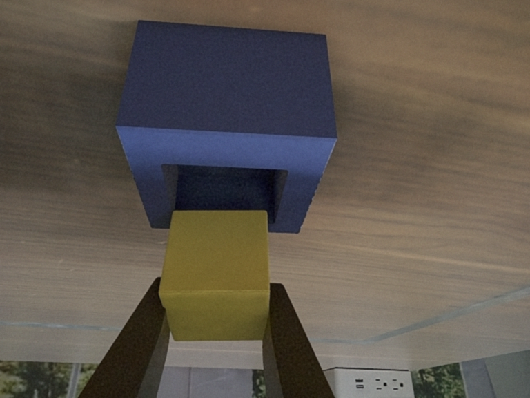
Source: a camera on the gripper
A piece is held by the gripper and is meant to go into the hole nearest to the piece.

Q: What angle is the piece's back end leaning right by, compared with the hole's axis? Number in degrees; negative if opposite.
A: 0
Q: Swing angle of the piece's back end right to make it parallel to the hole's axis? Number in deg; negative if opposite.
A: 0
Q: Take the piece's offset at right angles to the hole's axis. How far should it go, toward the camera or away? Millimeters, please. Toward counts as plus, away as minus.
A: +17 mm
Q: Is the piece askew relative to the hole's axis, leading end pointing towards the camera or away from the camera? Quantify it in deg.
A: 14 degrees away
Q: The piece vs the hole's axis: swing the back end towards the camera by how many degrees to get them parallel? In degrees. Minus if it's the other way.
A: -14
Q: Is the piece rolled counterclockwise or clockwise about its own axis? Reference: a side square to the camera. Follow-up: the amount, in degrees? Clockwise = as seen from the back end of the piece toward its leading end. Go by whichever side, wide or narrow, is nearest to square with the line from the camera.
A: 5 degrees counterclockwise
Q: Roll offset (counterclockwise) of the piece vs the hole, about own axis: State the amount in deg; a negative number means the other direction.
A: 4
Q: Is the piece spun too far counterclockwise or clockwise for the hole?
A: Counterclockwise
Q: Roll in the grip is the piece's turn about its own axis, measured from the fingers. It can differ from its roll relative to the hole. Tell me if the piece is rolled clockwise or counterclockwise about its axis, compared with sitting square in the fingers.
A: counterclockwise
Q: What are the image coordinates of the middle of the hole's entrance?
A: (225, 197)
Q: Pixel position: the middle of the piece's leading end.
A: (222, 238)
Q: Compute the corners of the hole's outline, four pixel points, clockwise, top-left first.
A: (160, 163), (288, 169), (274, 224), (173, 220)
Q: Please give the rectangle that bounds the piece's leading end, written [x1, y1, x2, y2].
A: [172, 209, 267, 263]
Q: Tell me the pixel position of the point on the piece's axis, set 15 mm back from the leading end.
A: (219, 284)
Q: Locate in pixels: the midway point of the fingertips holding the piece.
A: (226, 284)
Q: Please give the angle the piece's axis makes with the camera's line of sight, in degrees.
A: 52
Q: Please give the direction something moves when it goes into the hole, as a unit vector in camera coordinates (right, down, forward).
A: [0.00, -0.88, 0.48]
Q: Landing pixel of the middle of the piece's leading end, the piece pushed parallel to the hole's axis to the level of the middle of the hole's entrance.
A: (223, 227)
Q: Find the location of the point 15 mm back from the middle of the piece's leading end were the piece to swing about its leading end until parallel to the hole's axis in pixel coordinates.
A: (219, 290)
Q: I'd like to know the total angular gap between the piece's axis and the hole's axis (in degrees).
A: 14
